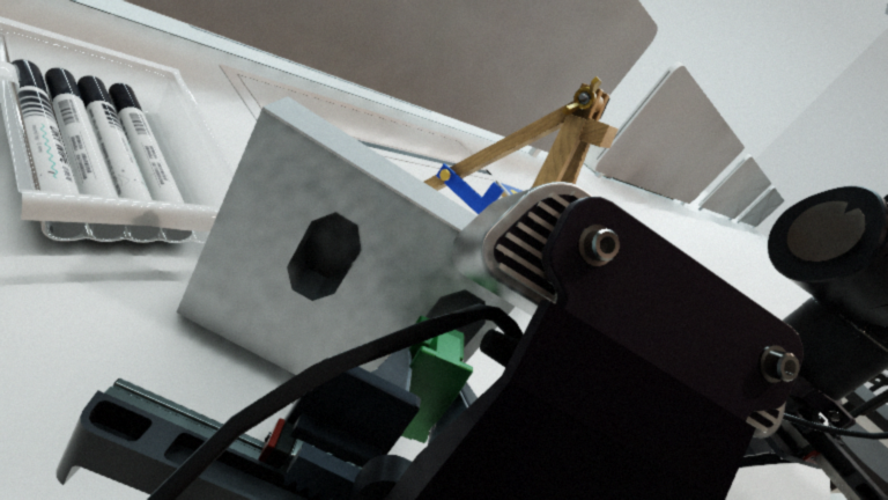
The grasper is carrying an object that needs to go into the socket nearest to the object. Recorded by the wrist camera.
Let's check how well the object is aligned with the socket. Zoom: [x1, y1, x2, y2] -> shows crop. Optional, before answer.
[310, 250, 510, 450]
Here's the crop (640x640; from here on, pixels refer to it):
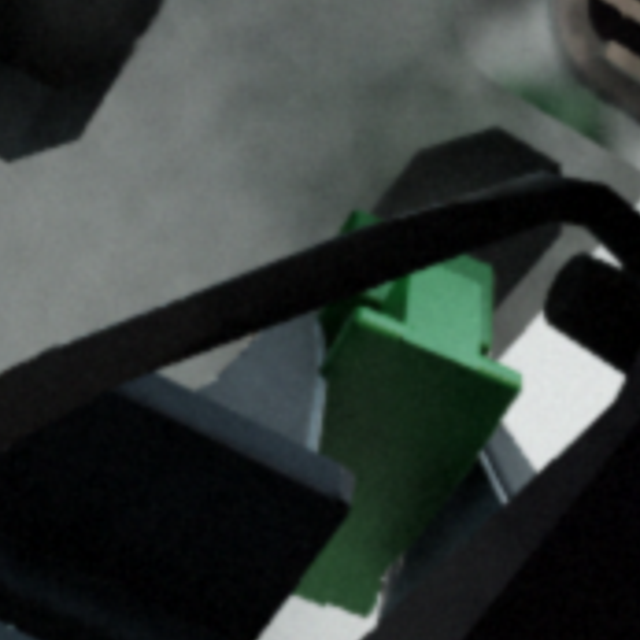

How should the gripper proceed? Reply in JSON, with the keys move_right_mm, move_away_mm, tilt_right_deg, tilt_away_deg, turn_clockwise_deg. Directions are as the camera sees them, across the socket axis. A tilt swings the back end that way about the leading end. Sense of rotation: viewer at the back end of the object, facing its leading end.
{"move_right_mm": 6.6, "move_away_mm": -7.0, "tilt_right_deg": -2, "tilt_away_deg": 1, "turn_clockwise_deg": 0}

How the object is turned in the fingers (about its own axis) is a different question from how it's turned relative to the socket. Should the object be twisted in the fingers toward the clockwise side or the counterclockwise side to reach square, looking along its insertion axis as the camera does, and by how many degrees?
the clockwise side, 6 degrees

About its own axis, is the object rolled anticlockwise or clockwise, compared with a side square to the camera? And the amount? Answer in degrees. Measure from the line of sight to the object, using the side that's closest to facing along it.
clockwise, 19 degrees

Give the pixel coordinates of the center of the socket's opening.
(439, 255)

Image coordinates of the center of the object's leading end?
(383, 305)

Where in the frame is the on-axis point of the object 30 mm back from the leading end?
(364, 457)

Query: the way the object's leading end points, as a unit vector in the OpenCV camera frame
[0.05, -0.44, 0.89]

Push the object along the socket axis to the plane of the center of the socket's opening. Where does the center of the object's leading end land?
(387, 286)

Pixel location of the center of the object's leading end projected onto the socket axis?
(436, 274)
